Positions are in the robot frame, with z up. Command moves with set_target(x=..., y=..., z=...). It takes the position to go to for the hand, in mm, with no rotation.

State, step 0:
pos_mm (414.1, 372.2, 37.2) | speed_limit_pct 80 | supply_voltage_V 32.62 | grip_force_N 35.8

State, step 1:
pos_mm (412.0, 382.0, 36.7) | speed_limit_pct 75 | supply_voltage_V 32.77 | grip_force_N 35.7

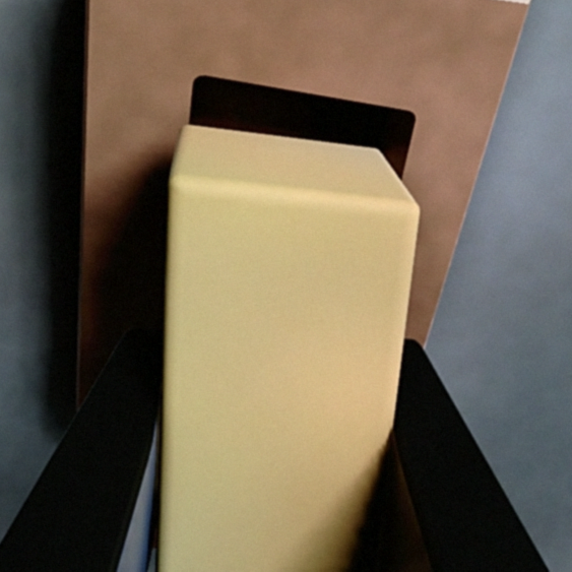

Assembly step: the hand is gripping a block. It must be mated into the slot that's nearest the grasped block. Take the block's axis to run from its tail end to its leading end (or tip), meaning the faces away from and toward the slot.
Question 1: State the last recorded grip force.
35.7 N
